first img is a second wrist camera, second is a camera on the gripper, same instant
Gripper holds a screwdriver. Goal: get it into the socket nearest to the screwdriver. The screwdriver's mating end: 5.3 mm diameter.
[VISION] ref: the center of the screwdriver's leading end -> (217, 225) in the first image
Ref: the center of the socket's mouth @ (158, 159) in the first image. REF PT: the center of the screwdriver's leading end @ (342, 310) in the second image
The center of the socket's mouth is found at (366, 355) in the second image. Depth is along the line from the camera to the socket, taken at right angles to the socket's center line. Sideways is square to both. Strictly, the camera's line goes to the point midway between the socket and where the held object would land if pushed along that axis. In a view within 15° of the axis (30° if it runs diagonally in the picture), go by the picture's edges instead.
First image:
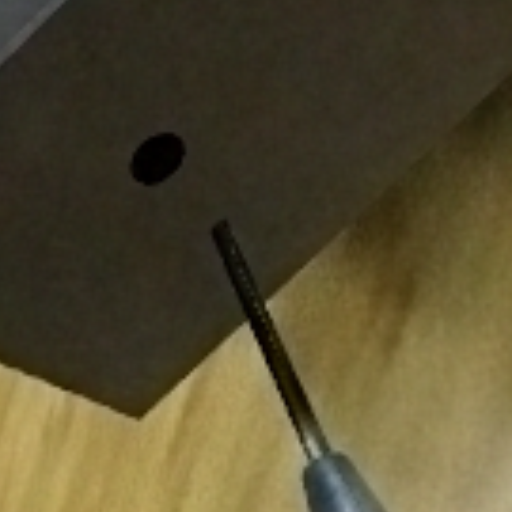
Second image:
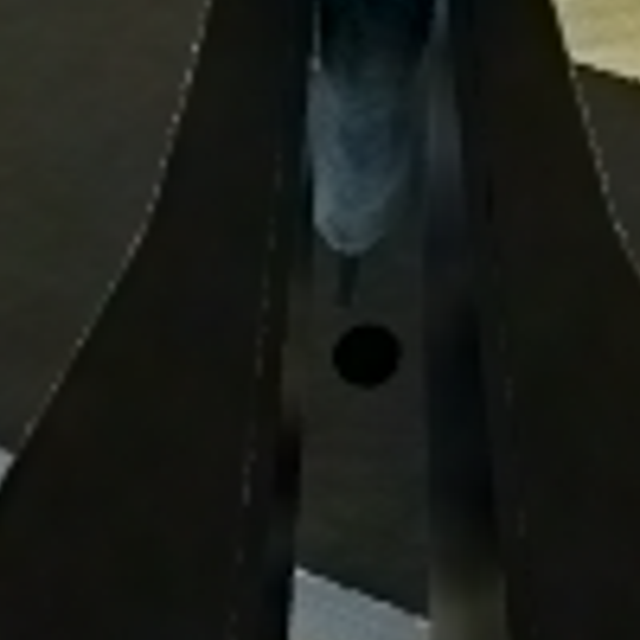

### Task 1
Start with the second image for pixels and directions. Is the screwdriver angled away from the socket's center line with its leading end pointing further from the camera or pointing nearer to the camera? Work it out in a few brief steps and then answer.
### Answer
Leading end at (342, 310)
50 mm back along its center line: (362, 122)
If it were straight, that would be at (226, 24)
The difference has a component of 132.6 px nearer to the camera
At about 13.69 px/mm, that's 132.6 / 13.69 = 9.7 mm
Its tail end leans asin(9.7 / 50) = 11° that way, so its leading end points further from the camera
Final answer: Further

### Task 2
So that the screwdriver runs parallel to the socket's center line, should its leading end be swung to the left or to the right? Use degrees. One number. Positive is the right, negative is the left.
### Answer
7

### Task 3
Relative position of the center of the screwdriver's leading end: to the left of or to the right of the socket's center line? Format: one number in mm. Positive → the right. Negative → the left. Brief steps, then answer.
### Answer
Leading end at (342, 310), socket at (366, 355)
Gap along the axis ≈ 11.2 mm
Pushed straight in, it lands at (362, 357)
Its miss has a component of 5.5 px to the left
Scale that way ≈ 11.5 px/mm
Offset = 5.5 / 11.5 = 0.5 mm
Final answer: -0.5
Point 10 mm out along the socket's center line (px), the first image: (210, 221)
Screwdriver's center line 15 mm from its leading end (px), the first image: (277, 358)
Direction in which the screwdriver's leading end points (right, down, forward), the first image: [-0.36, -0.76, 0.55]
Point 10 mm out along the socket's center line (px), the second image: (349, 312)
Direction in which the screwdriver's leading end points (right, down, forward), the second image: [0.03, 0.23, 0.97]
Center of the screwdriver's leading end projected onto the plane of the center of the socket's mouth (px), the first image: (158, 155)
